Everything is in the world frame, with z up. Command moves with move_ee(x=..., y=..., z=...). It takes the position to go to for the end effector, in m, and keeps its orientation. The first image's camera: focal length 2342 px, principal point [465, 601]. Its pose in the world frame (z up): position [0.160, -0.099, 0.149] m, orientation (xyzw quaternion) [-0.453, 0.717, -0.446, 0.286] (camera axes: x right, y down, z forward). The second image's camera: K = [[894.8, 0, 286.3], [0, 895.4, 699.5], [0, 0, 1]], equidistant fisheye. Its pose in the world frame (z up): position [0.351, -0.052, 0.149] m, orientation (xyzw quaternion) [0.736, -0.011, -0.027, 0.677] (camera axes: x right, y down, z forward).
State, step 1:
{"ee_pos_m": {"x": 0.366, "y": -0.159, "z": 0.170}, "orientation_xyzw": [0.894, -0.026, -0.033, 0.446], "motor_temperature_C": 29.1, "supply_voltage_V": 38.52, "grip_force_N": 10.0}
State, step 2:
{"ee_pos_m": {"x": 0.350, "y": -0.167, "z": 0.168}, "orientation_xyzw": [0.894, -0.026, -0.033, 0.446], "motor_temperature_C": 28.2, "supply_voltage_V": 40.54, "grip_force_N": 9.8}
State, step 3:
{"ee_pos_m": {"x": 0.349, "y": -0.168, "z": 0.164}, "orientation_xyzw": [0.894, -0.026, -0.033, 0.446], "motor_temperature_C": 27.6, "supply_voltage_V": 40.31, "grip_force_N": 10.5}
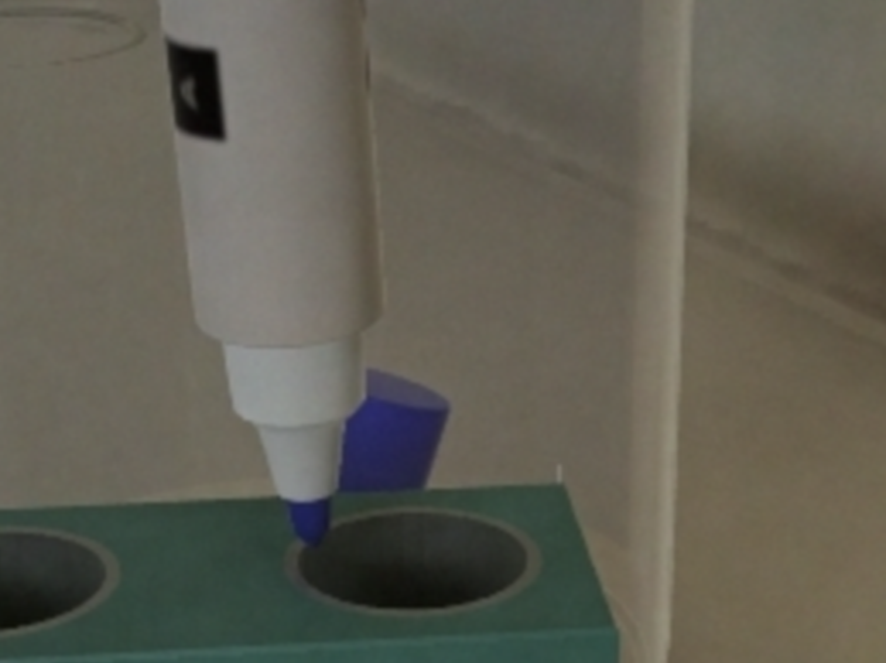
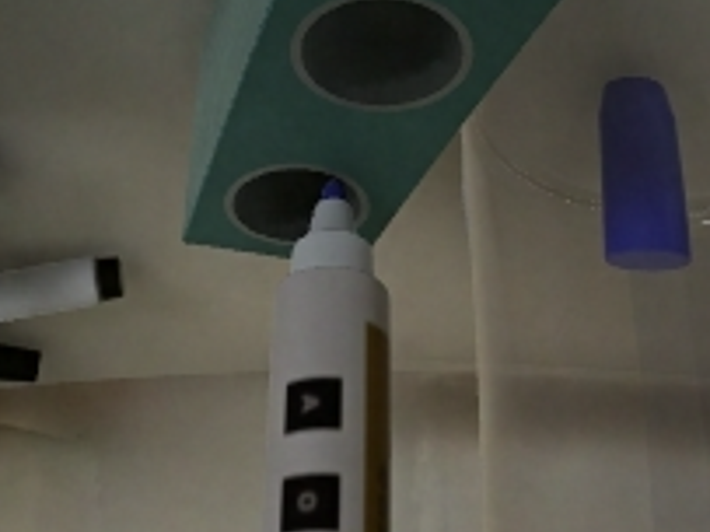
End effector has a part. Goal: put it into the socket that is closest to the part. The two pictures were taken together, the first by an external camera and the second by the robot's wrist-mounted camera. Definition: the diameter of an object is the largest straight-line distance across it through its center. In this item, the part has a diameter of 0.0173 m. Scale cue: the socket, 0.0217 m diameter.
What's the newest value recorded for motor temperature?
27.6 C
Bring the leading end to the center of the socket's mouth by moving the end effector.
move_ee(x=0.343, y=-0.176, z=0.164)
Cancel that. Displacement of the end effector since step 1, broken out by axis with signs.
{"x": -0.017, "y": -0.009, "z": -0.006}
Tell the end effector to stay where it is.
move_ee(x=0.349, y=-0.168, z=0.164)
